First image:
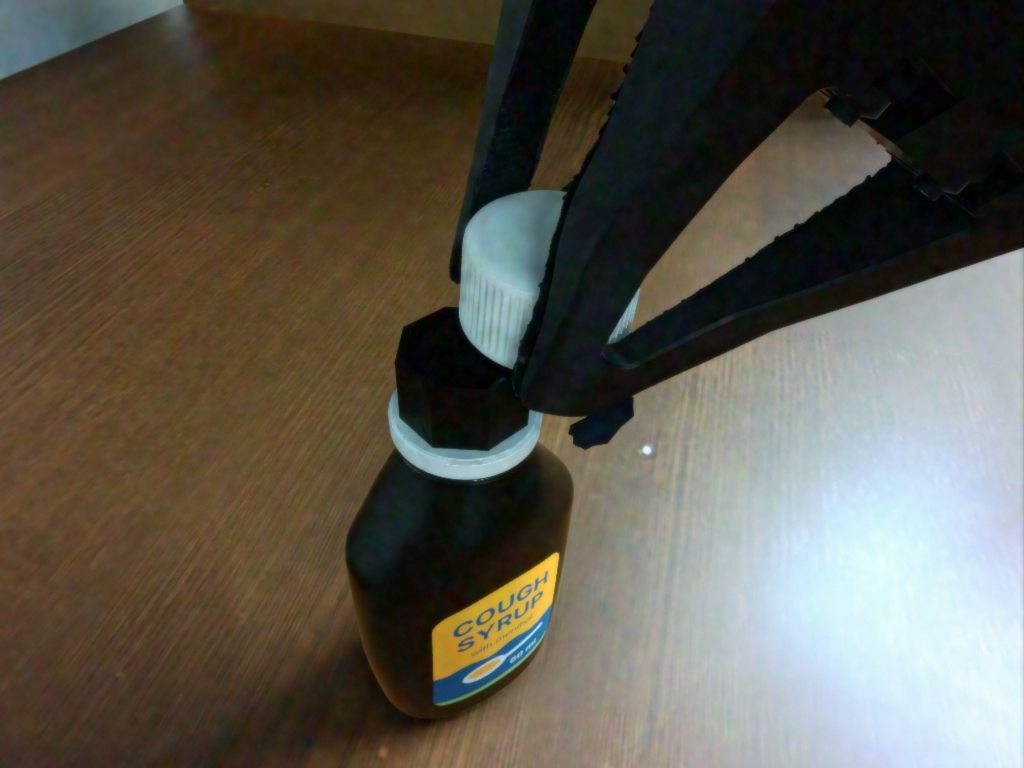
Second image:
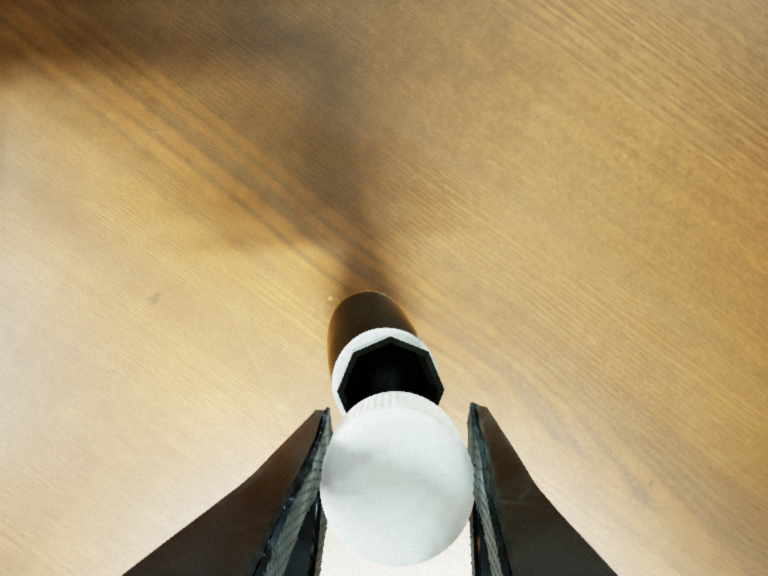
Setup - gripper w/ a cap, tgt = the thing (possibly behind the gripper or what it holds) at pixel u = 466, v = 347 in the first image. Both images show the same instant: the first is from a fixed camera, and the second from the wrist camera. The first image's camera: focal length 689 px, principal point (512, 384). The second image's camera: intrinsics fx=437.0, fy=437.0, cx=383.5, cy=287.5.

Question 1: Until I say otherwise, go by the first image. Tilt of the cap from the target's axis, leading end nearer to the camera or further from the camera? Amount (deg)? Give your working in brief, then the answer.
If it were straight, the cap would be seen about 54° from end-on
It's seen about 49° from end-on
Its tail end leans 54 - 49 = 5° nearer to the camera, so its leading end points further from the camera
Answer: 5° further

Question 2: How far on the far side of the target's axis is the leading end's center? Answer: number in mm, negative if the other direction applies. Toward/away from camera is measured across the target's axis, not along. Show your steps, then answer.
Leading end at (545, 314), target at (466, 347)
Gap along the axis ≈ 3.7 mm
Pushed straight on, it lands at (543, 330)
Its miss has a component of 21.7 px further from the camera
Scale that way ≈ 3.51 px/mm
Offset = 21.7 / 3.51 = 6.2 mm
Answer: 6.2

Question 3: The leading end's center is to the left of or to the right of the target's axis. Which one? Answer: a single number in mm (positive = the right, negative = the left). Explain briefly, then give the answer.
Leading end at (545, 314), target at (466, 347)
Gap along the axis ≈ 3.7 mm
Pushed straight on, it lands at (543, 330)
Its miss has a component of 76.2 px to the right
Scale that way ≈ 5.62 px/mm
Offset = 76.2 / 5.62 = 13.6 mm
Answer: 13.6
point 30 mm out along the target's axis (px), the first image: (467, 187)
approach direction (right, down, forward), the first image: [-0.05, 0.74, 0.67]
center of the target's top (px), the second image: (391, 390)
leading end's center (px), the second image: (396, 460)
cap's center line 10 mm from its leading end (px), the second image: (396, 475)
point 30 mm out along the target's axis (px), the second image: (408, 418)
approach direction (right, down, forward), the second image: [-0.08, 0.07, 0.99]
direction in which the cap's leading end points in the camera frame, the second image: [0.01, 0.09, 1.00]
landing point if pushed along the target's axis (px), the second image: (394, 455)

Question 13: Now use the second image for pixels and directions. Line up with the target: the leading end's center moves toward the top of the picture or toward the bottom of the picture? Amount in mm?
14.9 mm up

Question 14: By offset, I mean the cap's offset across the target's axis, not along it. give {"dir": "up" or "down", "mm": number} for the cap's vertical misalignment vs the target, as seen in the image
{"dir": "down", "mm": 14.9}
